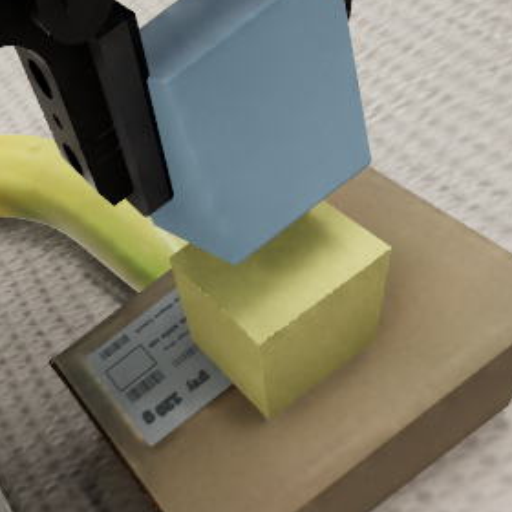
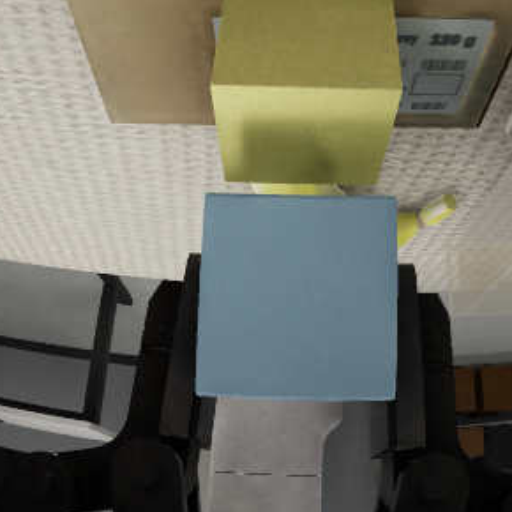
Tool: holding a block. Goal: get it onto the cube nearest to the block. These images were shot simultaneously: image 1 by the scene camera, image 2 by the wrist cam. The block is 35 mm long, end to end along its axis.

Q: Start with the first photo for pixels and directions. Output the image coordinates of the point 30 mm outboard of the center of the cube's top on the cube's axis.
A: (261, 139)
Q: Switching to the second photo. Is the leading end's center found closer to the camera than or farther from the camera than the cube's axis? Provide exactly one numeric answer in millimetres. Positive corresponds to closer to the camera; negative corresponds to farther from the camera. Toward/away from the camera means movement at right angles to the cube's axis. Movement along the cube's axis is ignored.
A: -5.4
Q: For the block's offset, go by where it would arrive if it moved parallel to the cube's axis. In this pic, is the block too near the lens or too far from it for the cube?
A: Too far
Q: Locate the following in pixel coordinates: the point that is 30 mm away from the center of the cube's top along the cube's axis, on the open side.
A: (301, 281)
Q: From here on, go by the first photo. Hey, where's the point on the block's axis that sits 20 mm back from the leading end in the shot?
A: (222, 105)
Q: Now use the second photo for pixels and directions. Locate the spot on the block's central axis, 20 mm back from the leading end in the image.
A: (298, 309)
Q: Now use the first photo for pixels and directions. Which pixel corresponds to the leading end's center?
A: (252, 197)
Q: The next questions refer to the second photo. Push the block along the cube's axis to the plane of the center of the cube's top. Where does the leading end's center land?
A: (301, 156)
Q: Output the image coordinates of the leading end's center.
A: (300, 209)
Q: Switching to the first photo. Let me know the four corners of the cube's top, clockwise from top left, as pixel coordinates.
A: (166, 257), (283, 171), (393, 247), (259, 346)
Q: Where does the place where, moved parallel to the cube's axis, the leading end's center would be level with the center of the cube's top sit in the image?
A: (257, 239)
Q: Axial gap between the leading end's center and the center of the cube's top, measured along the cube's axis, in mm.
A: 12.5 mm
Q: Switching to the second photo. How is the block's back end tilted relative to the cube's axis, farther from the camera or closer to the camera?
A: Farther
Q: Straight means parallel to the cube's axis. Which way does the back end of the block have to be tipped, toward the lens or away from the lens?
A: Toward the lens
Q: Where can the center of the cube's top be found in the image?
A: (303, 142)
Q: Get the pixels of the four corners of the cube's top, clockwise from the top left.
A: (208, 84), (403, 89), (377, 186), (224, 182)
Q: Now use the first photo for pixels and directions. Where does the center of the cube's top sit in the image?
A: (272, 252)
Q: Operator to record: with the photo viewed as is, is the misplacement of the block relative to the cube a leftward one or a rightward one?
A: Leftward
